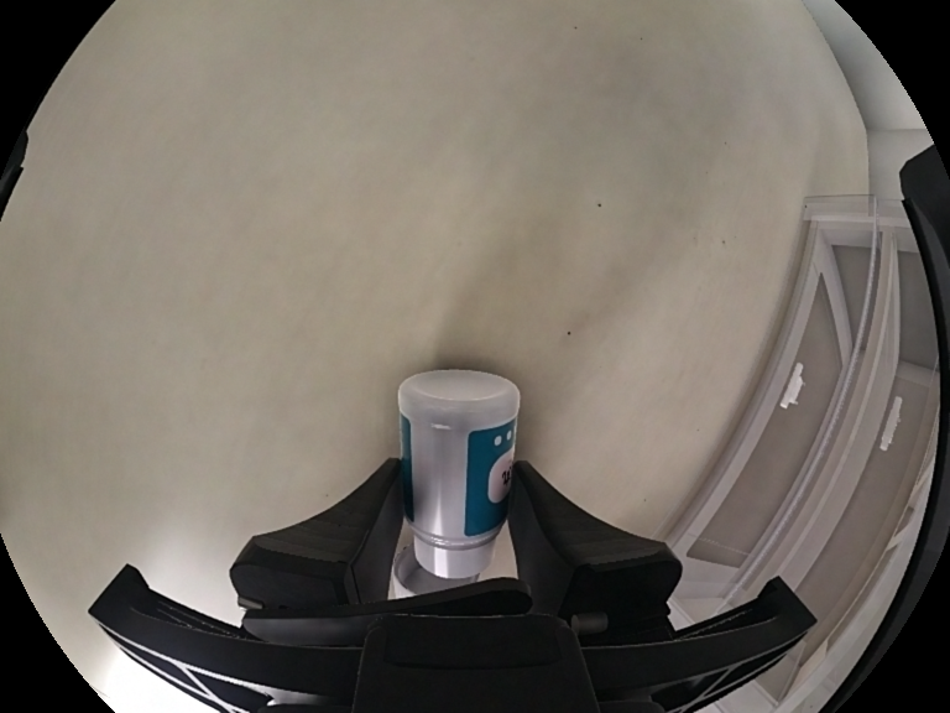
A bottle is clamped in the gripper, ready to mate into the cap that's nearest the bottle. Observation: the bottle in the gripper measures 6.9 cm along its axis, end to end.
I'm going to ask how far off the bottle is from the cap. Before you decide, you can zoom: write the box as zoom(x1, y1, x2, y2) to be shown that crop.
zoom(330, 320, 650, 640)
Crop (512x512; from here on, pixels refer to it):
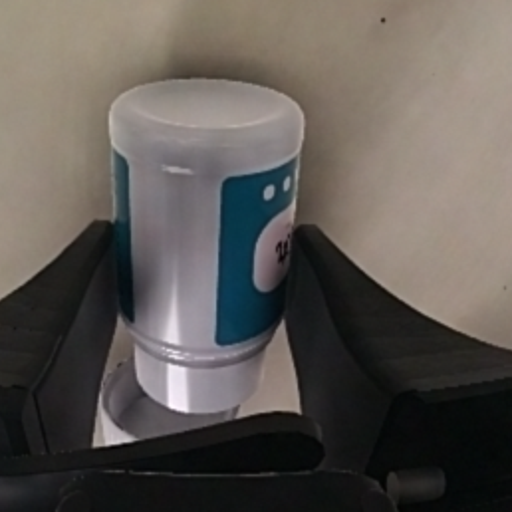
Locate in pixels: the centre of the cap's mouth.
(170, 393)
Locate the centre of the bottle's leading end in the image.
(200, 367)
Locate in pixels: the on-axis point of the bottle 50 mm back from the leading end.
(204, 187)
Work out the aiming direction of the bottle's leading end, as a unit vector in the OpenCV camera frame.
[-0.04, 0.98, 0.21]
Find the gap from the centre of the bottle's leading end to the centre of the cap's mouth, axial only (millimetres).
10 mm
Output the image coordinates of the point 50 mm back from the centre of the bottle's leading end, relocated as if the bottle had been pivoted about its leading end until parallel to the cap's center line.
(206, 187)
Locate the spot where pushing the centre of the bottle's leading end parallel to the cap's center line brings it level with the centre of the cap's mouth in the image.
(199, 394)
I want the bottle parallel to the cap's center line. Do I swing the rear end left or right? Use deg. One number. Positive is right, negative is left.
1
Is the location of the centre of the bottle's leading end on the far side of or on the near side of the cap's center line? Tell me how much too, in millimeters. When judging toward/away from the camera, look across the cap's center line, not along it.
0 mm
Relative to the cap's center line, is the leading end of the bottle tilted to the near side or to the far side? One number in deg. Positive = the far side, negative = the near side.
0
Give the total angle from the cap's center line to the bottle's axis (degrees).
1°
